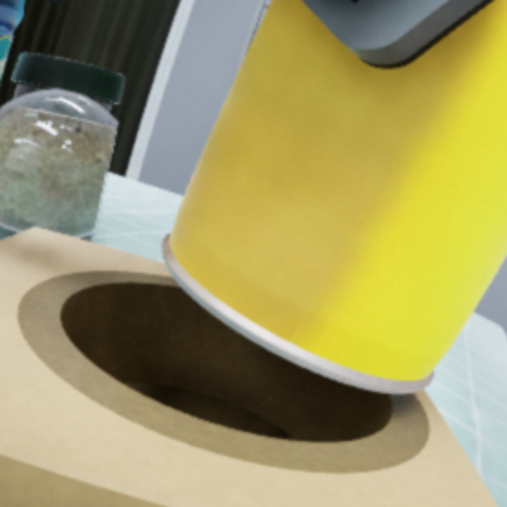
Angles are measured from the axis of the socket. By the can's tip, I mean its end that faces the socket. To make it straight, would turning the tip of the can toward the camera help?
Yes
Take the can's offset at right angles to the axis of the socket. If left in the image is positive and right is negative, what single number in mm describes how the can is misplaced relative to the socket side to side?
-8.3 mm
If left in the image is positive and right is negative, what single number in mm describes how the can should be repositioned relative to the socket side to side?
+8.3 mm
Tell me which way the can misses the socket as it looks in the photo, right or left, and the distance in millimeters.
Right, 8.3 millimeters
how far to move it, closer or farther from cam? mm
closer, 9.2 mm
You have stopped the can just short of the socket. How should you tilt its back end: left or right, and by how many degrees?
Left, 7.1°
